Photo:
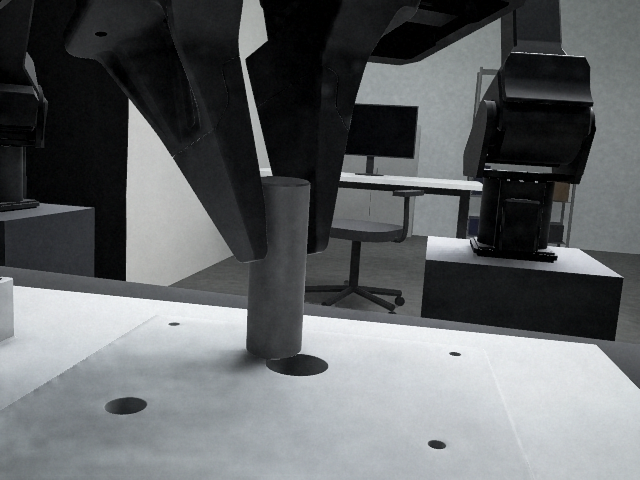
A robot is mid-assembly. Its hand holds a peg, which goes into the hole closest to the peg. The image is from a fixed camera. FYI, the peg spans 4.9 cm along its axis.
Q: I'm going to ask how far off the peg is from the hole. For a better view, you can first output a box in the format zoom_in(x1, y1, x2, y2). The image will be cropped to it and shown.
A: zoom_in(150, 130, 450, 430)
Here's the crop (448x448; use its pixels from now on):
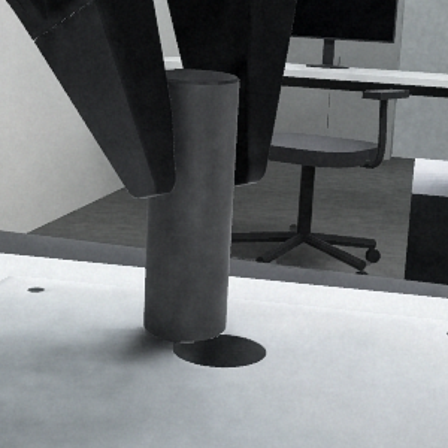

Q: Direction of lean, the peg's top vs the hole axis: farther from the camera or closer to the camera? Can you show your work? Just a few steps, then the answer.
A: If it were straight, the peg would be seen about 71° from end-on
It's seen about 66° from end-on
Its top leans 71 - 66 = 5° closer to the camera, so its bottom points farther from the camera
Answer: Closer

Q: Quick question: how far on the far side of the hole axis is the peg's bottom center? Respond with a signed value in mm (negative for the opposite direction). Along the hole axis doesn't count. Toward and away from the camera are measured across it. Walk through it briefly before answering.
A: Bottom at x=184, y=326, hole at x=219, y=349
Gap along the axis ≈ 1.4 mm
Pushed straight in, it lands at x=184, y=333
Its miss has a component of 14.6 px farther from the camera
Scale that way ≈ 1.82 px/mm
Offset = 14.6 / 1.82 = 8.0 mm
Answer: 8.0

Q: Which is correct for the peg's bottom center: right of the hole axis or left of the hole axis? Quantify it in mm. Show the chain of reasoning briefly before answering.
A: Bottom at x=184, y=326, hole at x=219, y=349
Gap along the axis ≈ 1.4 mm
Pushed straight in, it lands at x=184, y=333
Its miss has a component of 35.8 px left
Scale that way ≈ 5.26 px/mm
Offset = 35.8 / 5.26 = 6.8 mm
Answer: 6.8 mm left

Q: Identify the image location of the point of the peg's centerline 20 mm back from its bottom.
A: x=189, y=228

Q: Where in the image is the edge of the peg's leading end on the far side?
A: x=186, y=310

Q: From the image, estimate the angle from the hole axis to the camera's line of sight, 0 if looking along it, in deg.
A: 70

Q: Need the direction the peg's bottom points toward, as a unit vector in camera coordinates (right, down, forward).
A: [-0.06, 0.97, 0.23]

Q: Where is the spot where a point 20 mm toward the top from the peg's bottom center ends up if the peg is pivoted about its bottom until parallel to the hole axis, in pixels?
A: x=190, y=225
